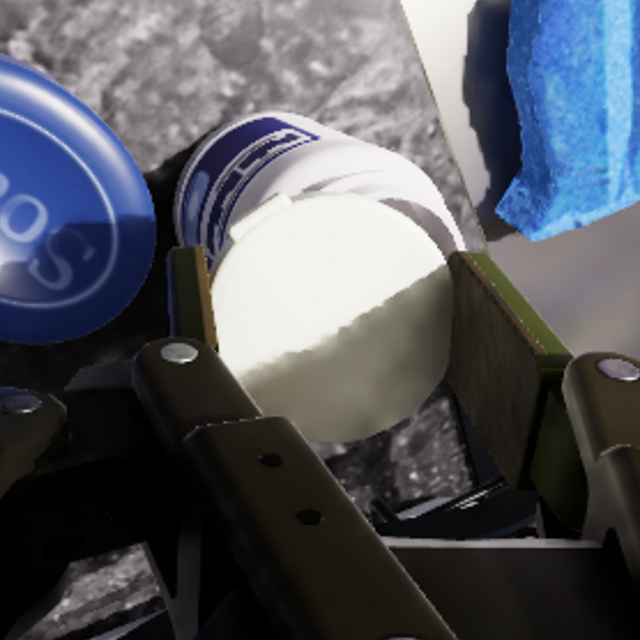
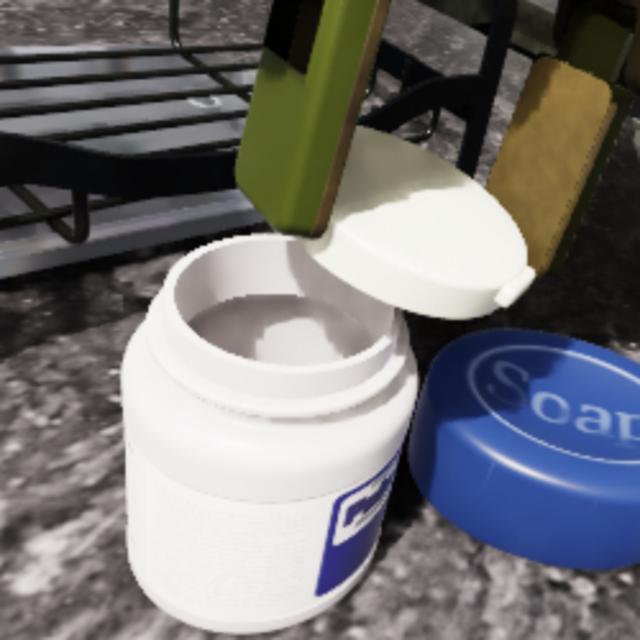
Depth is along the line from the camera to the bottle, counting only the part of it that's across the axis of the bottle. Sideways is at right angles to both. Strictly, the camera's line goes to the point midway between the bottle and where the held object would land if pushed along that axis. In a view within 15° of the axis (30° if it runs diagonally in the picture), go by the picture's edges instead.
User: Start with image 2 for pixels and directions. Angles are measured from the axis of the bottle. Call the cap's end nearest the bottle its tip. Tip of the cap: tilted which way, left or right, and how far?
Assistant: 15° to the left
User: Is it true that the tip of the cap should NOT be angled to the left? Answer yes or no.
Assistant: yes
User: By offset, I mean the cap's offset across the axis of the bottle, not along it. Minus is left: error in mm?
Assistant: 15.4 mm
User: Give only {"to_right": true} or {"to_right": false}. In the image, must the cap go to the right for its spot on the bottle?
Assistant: {"to_right": false}
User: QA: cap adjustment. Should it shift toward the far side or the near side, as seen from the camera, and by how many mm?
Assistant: Near side, 7.4 mm
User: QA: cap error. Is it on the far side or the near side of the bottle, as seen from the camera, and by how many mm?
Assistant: Far side, 7.4 mm
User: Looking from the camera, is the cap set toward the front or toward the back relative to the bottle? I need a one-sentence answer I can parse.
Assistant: It is set toward the back.
